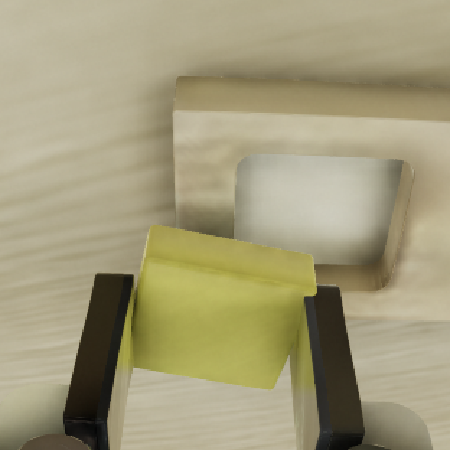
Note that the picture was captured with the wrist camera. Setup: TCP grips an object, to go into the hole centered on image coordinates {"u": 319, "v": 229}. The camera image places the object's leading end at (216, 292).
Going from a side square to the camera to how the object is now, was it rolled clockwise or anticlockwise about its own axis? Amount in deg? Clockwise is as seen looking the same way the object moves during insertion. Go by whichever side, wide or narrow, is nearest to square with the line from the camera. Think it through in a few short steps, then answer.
Across its leading end, its midline runs from (137, 278) to (292, 306)
Square to the camera, that would run from (137, 290) to (295, 295)
So it's rolled about 12° clockwise
=> 12 deg clockwise
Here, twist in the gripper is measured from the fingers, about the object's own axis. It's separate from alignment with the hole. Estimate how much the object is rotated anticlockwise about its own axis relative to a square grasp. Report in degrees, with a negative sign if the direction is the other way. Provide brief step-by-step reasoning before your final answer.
Across its leading end, its midline runs from (137, 278) to (292, 306)
Square in the fingers, that would run from (136, 288) to (294, 296)
So it's rolled about 10° clockwise
=> -10
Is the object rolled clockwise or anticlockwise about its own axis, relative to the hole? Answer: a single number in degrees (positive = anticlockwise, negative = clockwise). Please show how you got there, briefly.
Across its leading end, its midline runs from (137, 278) to (292, 306)
Matched to the hole, that would run from (137, 290) to (295, 295)
So it's rolled about 12° clockwise
=> -12
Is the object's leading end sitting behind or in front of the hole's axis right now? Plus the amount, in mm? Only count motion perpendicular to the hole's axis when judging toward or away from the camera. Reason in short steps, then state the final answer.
Leading end at (216, 292), hole at (319, 229)
Gap along the axis ≈ 11.7 mm
Pushed straight in, it lands at (217, 254)
Its miss has a component of 19.0 px away from the viewer
Scale that way ≈ 3.65 px/mm
Offset = 19.0 / 3.65 = 5.2 mm
=> 5.2 mm behind
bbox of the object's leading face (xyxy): [127, 220, 314, 354]
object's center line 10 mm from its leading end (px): (214, 328)
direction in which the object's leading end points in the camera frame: [0.05, -0.62, 0.78]
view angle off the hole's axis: 40 deg
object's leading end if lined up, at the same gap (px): (324, 267)
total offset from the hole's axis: 22.2 mm
